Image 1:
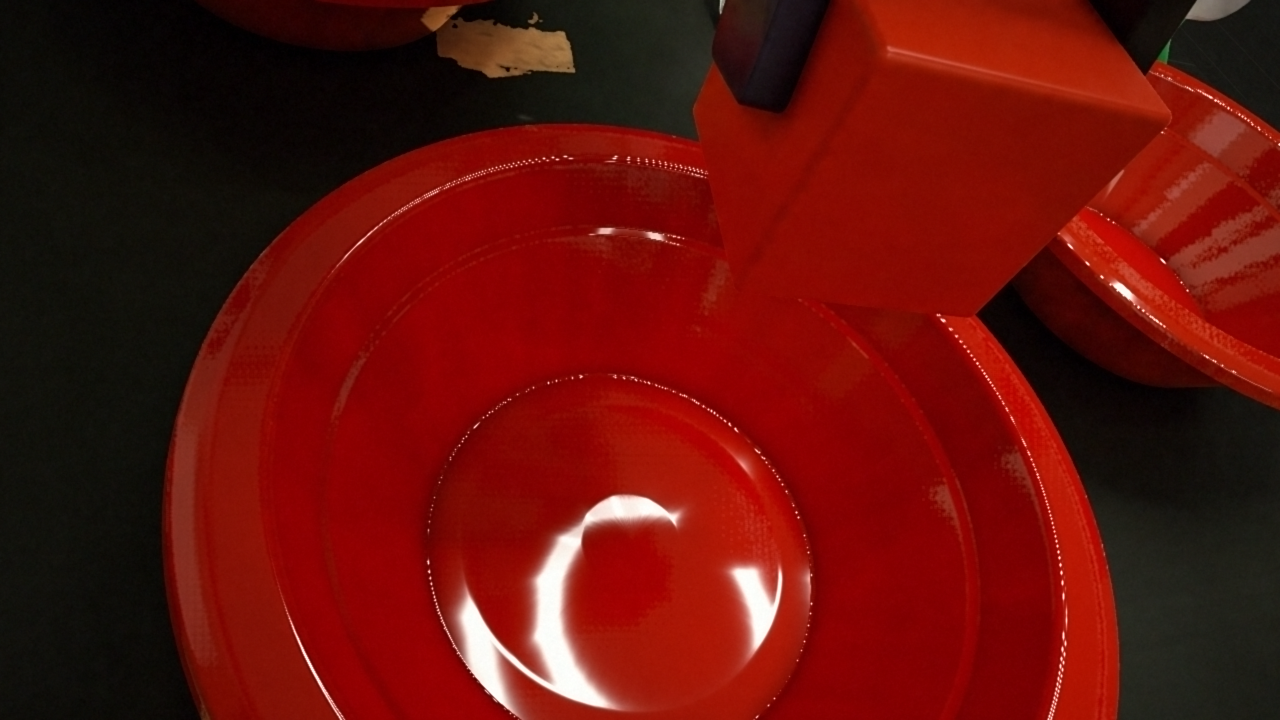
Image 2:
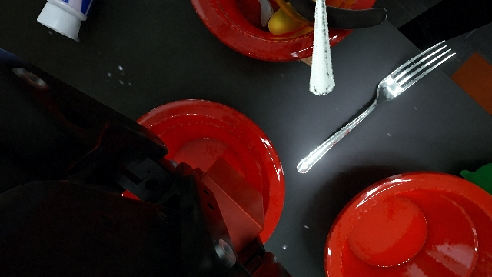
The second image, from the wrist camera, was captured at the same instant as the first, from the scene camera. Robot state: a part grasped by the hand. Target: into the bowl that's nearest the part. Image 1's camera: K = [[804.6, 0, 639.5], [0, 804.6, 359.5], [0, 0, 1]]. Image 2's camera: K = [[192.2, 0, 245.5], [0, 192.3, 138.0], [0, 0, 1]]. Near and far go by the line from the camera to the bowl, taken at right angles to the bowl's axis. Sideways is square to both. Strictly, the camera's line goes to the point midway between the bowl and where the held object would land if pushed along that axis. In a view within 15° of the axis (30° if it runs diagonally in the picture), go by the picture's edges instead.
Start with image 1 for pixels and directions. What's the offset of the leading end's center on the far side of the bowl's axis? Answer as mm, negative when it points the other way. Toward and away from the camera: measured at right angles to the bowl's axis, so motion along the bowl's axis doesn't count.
34.8
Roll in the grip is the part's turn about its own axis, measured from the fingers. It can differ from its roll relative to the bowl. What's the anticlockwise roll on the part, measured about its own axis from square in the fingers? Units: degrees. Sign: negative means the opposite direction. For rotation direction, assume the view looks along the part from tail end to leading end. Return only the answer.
3.0
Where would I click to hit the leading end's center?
(825, 212)
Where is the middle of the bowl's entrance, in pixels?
(706, 437)
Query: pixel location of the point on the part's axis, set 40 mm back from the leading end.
(956, 19)
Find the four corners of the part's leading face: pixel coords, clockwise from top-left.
(689, 110), (897, 148), (972, 322), (731, 295)
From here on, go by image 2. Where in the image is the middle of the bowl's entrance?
(194, 190)
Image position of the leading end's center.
(222, 194)
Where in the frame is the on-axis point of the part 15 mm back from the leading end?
(218, 203)
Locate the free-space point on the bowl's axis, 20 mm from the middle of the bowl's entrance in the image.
(186, 199)
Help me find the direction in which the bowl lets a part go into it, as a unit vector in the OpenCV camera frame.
[0.06, -0.12, 0.99]
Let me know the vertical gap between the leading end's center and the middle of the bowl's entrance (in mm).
31.0 mm
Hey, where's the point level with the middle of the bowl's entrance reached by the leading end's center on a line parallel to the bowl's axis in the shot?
(228, 181)
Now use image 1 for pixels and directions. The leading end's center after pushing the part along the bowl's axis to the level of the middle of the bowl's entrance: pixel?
(756, 314)
